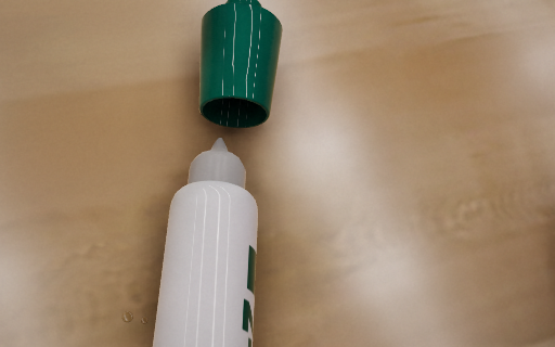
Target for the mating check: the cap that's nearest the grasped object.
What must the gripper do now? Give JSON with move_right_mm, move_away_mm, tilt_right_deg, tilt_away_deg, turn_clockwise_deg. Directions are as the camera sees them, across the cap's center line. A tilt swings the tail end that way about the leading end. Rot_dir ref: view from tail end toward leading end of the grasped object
{"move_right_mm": 2.6, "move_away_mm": -3.9, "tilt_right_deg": -1, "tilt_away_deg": 10, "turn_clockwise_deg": 0}
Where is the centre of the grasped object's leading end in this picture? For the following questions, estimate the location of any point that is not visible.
(220, 139)
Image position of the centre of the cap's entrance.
(234, 113)
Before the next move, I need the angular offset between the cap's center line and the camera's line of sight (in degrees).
63°
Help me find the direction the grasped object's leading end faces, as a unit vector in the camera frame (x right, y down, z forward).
[0.02, -0.85, 0.53]
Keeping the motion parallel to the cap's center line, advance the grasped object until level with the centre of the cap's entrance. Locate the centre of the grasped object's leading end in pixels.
(221, 120)
